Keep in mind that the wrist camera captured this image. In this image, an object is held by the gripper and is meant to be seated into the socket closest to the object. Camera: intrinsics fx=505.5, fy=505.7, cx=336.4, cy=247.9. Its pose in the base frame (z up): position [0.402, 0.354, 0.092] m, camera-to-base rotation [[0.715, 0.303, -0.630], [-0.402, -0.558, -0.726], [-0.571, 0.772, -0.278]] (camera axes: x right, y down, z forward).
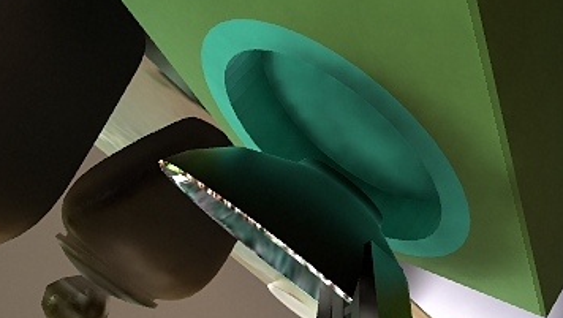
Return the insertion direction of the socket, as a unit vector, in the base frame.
[0.00, 0.00, -1.00]
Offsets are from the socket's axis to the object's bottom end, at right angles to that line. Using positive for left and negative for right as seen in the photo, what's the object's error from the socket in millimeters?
-9 mm
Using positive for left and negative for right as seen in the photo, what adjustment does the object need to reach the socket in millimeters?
+9 mm
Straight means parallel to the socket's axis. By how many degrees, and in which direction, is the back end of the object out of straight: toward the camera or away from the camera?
7°, away from the camera
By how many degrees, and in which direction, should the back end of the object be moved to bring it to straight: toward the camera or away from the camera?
7°, toward the camera
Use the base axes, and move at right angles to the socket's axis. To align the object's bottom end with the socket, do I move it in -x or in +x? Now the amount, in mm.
-x, 4 mm
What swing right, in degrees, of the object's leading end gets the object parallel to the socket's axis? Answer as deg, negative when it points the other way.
-1
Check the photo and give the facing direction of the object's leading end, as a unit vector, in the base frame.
[0.10, 0.07, -0.99]
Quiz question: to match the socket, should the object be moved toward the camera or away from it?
Toward it
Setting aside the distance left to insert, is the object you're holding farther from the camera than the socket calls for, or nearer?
Farther
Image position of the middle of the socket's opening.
[328, 158]
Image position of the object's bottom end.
[342, 192]
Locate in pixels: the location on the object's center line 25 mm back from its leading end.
[288, 260]
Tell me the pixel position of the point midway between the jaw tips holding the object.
[362, 272]
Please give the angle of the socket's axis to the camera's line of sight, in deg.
66 degrees
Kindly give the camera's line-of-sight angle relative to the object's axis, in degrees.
76 degrees
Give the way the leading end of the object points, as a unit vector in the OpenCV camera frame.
[0.61, -0.78, 0.16]
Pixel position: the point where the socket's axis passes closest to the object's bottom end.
[319, 168]
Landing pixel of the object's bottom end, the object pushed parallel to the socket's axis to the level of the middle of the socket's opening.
[350, 182]
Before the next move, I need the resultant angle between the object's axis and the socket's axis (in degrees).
7 degrees
